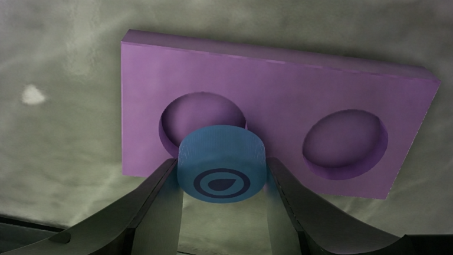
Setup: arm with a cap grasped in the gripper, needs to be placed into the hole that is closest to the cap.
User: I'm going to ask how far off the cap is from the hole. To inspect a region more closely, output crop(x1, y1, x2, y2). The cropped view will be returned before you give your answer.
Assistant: crop(90, 0, 330, 240)
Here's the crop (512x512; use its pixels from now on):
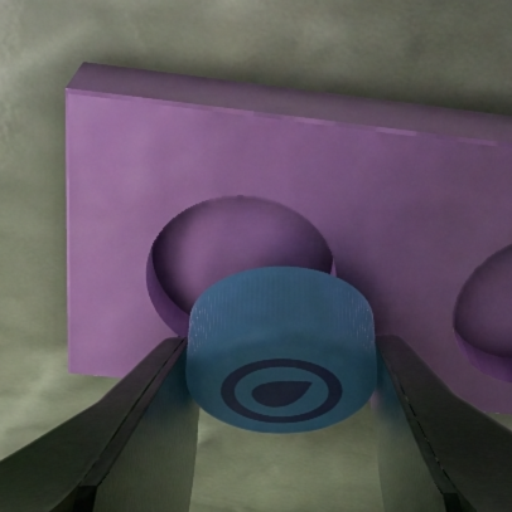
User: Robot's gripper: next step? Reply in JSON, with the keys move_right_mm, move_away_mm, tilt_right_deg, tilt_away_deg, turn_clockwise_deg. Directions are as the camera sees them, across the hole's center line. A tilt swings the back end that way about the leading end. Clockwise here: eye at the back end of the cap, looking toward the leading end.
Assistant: {"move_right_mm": -7.6, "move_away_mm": -4.8, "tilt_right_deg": 0, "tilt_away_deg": -18, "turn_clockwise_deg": 0}
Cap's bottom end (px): (281, 325)
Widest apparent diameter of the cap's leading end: 183 px
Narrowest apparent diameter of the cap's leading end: 108 px
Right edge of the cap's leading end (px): (372, 327)
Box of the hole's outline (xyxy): [145, 196, 335, 356]
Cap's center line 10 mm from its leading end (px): (281, 372)
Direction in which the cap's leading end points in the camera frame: [-0.01, -0.76, 0.64]
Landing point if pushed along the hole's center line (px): (281, 303)
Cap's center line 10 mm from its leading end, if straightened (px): (282, 359)
